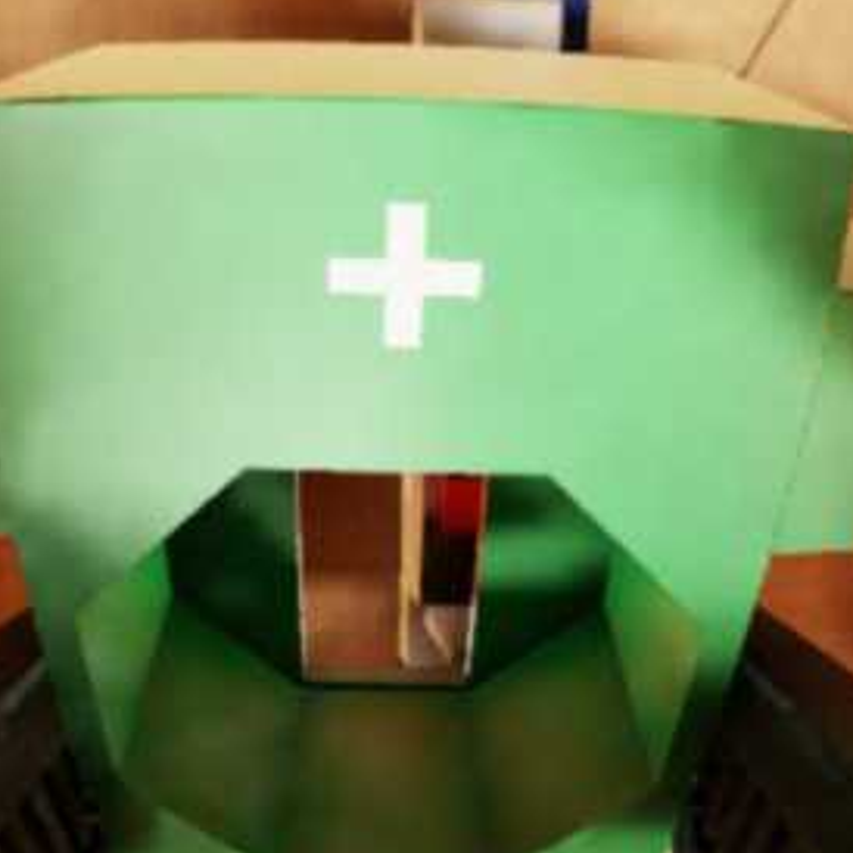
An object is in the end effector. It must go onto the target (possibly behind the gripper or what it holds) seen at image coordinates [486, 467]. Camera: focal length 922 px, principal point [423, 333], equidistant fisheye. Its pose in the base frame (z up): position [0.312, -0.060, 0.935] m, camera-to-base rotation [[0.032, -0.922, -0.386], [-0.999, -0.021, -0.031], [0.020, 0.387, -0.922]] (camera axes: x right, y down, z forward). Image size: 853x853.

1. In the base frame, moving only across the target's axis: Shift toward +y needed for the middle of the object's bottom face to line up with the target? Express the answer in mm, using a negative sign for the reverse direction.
-10.8

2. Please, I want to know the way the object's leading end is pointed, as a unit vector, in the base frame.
[0.01, 0.01, -1.00]

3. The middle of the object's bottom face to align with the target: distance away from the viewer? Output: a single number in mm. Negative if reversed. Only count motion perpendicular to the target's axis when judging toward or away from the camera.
-2.5

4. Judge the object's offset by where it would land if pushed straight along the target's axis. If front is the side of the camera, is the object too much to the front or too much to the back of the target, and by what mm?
Too much to the back, 2.5 mm.

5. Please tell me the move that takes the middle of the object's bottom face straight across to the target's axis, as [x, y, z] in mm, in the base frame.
[3.6, -10.8, 0.0]

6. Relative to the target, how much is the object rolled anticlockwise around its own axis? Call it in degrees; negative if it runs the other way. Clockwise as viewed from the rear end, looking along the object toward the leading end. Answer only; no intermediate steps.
-1

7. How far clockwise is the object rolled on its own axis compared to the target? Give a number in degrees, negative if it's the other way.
1

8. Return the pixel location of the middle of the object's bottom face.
[390, 508]

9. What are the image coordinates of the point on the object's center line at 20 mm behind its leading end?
[389, 628]

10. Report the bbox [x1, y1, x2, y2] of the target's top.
[413, 290, 571, 609]

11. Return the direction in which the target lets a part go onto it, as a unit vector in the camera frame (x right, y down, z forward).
[-0.02, -0.39, 0.92]

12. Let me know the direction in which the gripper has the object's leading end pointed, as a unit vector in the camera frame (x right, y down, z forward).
[-0.03, -0.40, 0.92]

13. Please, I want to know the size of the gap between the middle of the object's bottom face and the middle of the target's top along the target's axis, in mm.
3.4 mm

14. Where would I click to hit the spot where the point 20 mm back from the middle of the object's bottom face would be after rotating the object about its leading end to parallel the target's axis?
[387, 626]

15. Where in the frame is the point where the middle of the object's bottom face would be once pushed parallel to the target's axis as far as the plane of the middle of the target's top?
[390, 492]
